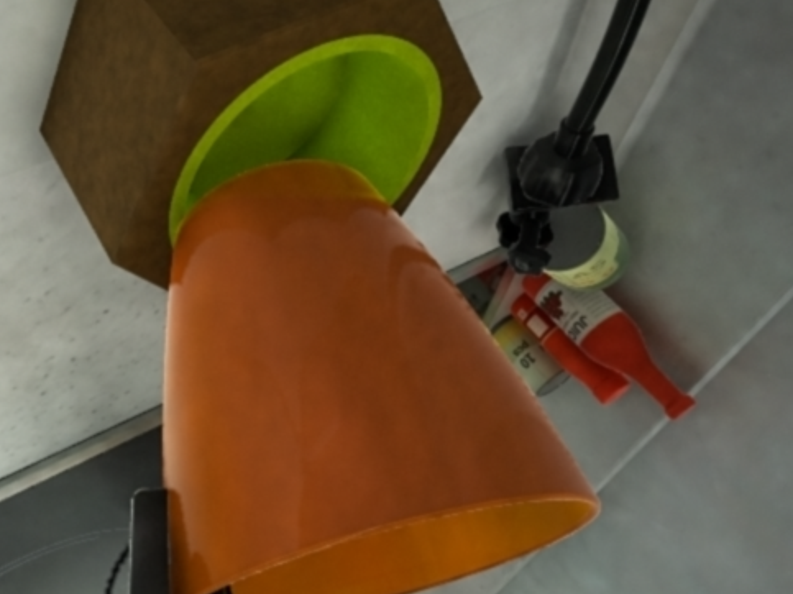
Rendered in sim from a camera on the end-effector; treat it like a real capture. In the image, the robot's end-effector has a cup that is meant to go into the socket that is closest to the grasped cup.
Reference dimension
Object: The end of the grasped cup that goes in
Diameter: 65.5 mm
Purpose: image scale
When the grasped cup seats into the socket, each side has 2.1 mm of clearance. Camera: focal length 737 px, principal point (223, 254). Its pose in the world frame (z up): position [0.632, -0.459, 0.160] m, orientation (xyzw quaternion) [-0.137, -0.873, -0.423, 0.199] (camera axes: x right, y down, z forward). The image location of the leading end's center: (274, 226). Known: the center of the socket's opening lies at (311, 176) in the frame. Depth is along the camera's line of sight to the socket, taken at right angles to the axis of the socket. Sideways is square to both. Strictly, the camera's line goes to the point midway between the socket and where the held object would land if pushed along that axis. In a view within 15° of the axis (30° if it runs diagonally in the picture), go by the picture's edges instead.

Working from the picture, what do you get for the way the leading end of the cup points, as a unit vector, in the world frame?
[-0.27, -0.07, -0.96]
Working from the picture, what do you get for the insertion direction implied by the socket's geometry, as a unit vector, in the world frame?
[0.00, 0.00, -1.00]
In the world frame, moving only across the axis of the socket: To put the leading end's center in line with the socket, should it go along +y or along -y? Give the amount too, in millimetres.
-y, 2 mm
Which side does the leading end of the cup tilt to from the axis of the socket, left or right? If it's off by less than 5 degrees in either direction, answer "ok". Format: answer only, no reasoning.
right
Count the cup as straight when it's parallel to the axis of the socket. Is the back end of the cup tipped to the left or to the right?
left
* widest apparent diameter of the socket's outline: 288 px
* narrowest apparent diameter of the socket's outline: 165 px
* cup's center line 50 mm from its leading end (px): (336, 421)
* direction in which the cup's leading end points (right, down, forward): [-0.21, -0.81, 0.55]
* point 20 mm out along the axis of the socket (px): (357, 230)
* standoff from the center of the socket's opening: 7 mm
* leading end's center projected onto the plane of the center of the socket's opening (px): (259, 206)
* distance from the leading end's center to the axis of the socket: 15 mm
